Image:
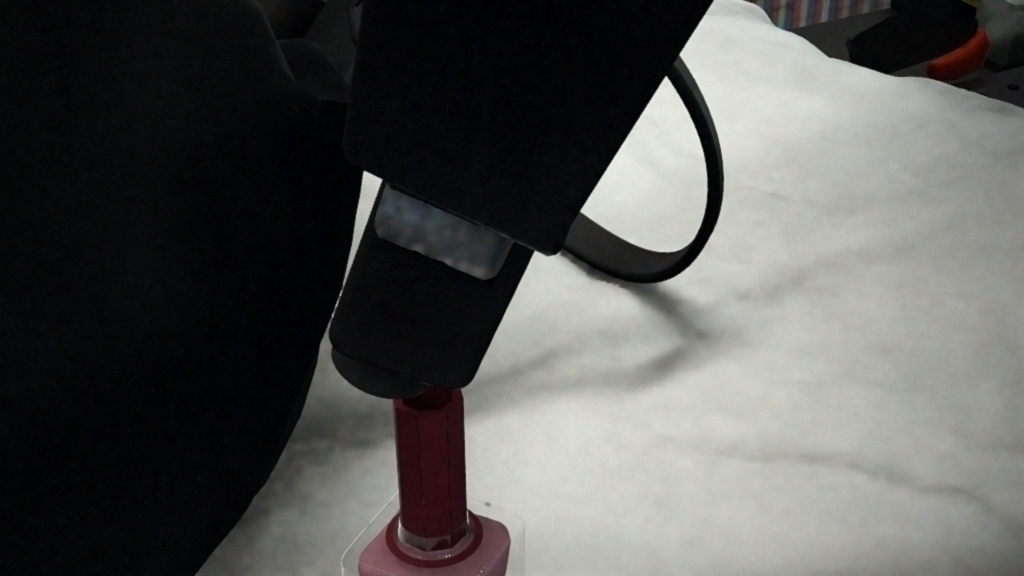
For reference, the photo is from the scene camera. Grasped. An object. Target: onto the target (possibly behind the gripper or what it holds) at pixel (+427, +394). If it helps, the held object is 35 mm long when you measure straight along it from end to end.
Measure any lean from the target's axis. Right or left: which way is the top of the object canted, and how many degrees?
Right, 19 degrees
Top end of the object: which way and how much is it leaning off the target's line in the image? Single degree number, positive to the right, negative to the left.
19°
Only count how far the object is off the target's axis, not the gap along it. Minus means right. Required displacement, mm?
-7.3 mm
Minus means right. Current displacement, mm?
7.3 mm
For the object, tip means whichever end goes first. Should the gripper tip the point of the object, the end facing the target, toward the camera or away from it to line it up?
Toward the camera
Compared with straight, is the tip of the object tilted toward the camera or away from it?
The tip is tilted 7° away from the camera.
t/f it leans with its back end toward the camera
true
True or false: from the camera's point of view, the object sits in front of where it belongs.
True
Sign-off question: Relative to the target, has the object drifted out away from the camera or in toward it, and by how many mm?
In toward the camera, 10.6 mm
